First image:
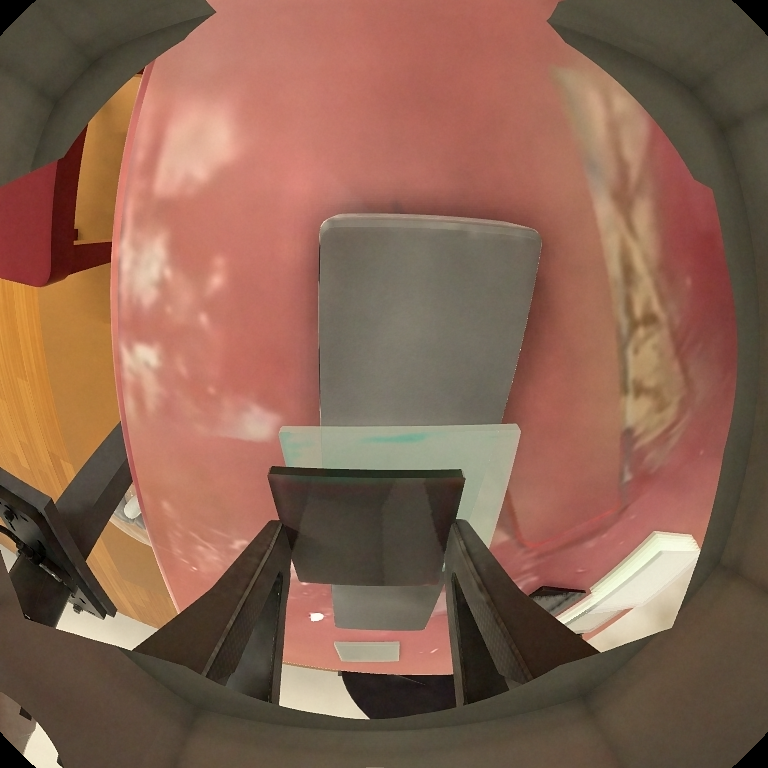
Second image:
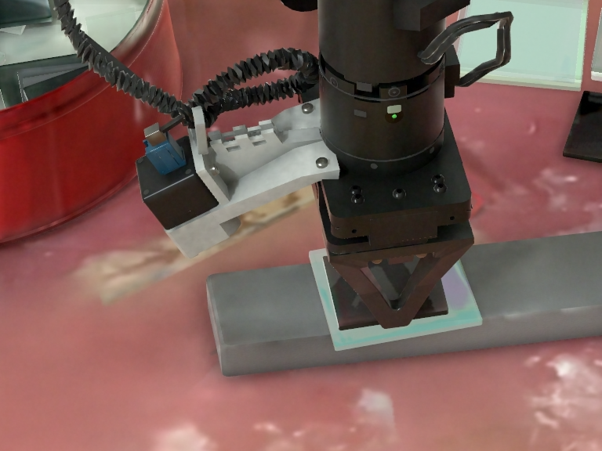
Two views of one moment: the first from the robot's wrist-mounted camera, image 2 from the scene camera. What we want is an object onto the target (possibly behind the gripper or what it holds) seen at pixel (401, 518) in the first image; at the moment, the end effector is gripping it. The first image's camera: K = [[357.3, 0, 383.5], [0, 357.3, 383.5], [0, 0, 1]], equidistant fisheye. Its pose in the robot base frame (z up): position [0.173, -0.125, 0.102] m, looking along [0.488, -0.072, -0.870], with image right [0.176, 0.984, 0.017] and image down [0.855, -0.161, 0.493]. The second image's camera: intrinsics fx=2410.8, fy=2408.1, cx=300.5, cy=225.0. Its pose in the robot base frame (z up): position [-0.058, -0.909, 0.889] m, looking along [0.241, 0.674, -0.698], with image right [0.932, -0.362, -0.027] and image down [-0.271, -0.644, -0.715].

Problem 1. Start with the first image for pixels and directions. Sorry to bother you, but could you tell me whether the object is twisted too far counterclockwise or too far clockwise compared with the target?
Clockwise
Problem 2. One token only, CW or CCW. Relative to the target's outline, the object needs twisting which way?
CCW
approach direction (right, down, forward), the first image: [-0.02, -0.49, 0.87]
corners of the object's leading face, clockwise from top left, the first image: [269, 465], [464, 467], [436, 578], [299, 577]
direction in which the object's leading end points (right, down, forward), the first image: [-0.03, -0.49, 0.87]
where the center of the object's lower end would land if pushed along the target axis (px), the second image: [386, 302]
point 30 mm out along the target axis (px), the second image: [392, 242]
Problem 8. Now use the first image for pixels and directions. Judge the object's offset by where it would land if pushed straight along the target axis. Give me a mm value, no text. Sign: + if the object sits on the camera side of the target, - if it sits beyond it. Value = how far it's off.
6
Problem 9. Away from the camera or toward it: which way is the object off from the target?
toward
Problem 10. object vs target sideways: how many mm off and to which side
11 mm, left
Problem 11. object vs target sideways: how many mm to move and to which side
11 mm, right
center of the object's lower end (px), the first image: [367, 535]
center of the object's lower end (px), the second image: [386, 287]
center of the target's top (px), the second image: [392, 285]
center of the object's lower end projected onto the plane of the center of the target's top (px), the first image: [367, 508]
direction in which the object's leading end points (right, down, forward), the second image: [0.03, 0.72, 0.69]
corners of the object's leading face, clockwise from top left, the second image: [321, 260], [431, 245], [452, 314], [339, 330]
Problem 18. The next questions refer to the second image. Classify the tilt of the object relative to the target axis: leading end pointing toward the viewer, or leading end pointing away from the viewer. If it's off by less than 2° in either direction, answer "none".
none
